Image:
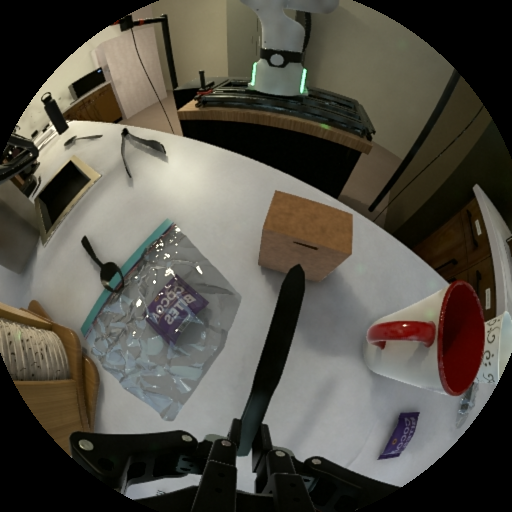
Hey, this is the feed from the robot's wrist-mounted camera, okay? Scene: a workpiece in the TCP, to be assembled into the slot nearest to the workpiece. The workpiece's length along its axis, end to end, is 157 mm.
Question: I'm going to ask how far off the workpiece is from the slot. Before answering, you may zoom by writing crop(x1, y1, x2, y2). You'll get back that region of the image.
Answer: crop(200, 210, 350, 360)
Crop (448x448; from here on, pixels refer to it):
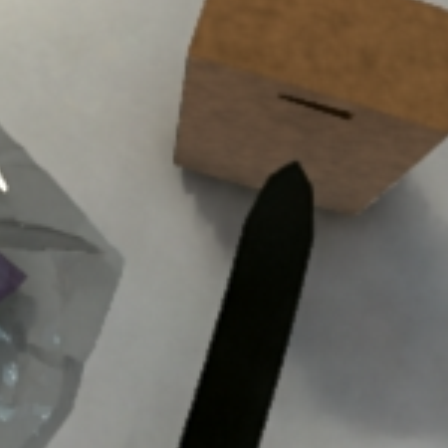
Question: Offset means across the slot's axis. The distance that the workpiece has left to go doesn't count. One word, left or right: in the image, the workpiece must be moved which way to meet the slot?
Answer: right
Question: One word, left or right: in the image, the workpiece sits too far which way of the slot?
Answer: left
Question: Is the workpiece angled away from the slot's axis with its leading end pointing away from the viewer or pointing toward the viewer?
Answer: toward
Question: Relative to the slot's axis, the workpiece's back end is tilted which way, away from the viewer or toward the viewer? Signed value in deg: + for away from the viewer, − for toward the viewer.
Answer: 9.7
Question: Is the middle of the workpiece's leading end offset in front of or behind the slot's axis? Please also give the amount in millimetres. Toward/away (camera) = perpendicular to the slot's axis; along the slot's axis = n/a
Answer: in front, 7.0 mm
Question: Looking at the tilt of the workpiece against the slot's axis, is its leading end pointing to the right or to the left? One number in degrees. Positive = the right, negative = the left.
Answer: 1.0
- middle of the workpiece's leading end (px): (295, 160)
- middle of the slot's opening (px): (315, 107)
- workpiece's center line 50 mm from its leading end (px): (236, 382)
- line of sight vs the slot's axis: 59.7°
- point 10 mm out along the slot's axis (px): (308, 143)
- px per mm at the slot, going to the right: 4.0
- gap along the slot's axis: 18.3 mm
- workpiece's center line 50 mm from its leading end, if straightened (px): (239, 386)
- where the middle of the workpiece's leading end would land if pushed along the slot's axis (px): (310, 91)
